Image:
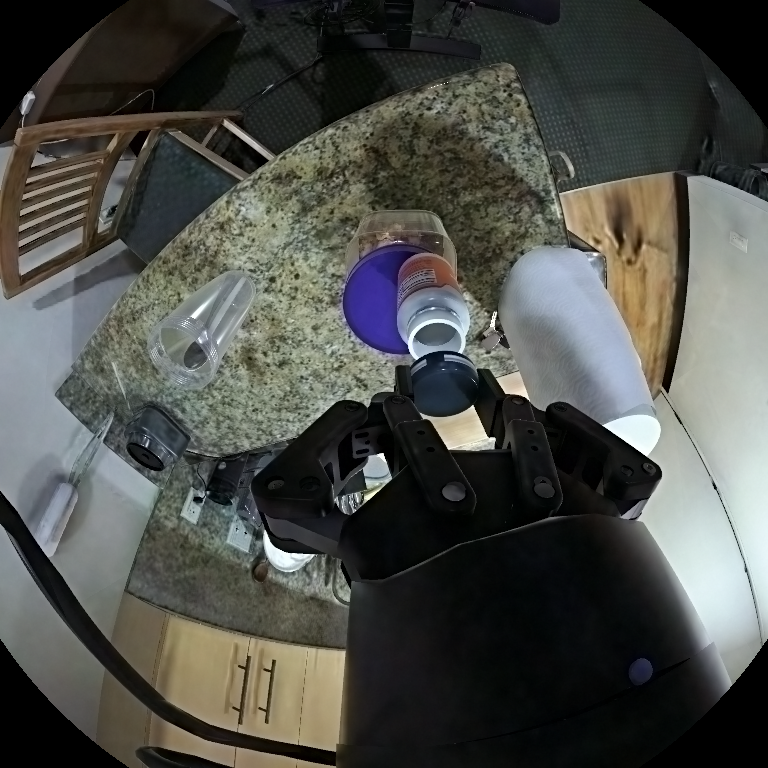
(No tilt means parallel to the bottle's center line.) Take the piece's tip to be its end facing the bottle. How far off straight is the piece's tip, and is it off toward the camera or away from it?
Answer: 4.6°, toward the camera
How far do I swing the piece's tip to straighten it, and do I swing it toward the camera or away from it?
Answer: 4.6°, away from the camera
